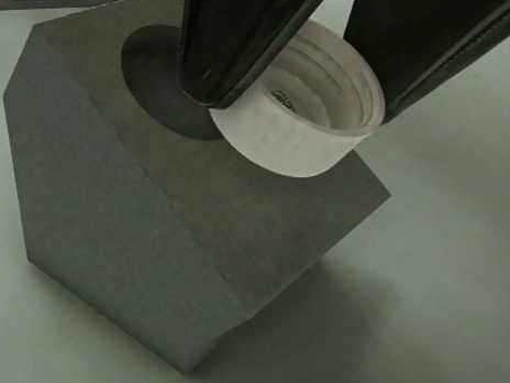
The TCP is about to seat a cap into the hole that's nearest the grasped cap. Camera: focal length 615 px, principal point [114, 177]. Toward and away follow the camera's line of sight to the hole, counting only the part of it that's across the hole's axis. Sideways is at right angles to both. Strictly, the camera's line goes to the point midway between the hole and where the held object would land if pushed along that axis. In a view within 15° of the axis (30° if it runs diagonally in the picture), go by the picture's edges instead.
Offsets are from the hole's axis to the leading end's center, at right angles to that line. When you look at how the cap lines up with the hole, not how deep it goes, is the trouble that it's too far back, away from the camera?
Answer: No
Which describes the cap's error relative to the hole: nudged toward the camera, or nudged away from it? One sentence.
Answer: It's nudged toward the camera.
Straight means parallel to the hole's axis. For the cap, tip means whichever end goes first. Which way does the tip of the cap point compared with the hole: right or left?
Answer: Right
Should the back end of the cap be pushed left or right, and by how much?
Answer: Right, 5°
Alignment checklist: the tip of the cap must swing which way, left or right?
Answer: left
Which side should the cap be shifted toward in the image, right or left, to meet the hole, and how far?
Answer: Left, 18.8 mm
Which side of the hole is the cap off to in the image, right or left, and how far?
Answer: Right, 18.8 mm
